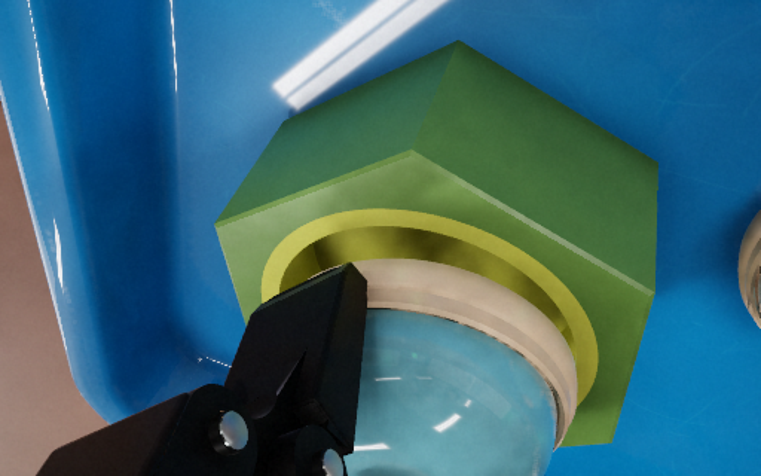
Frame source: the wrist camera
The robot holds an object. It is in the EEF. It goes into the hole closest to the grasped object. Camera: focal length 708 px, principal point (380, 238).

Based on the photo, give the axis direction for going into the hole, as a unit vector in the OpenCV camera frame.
[0.28, -0.67, 0.68]
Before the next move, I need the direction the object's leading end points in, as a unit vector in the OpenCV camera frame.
[0.22, -0.69, 0.69]
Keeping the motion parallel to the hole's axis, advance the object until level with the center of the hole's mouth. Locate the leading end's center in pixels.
(430, 332)
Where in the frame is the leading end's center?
(422, 360)
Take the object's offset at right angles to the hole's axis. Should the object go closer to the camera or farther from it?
Farther
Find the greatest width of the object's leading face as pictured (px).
302 px
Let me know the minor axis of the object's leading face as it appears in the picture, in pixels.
178 px
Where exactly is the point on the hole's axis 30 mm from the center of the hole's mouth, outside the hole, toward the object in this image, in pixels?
(384, 451)
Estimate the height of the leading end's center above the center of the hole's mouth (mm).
8 mm
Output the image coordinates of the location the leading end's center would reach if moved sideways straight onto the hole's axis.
(411, 367)
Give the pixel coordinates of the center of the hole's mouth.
(420, 339)
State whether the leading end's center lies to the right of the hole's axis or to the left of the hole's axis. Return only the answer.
right
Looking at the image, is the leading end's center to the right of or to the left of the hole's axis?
right
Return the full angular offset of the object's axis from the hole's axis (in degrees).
4°
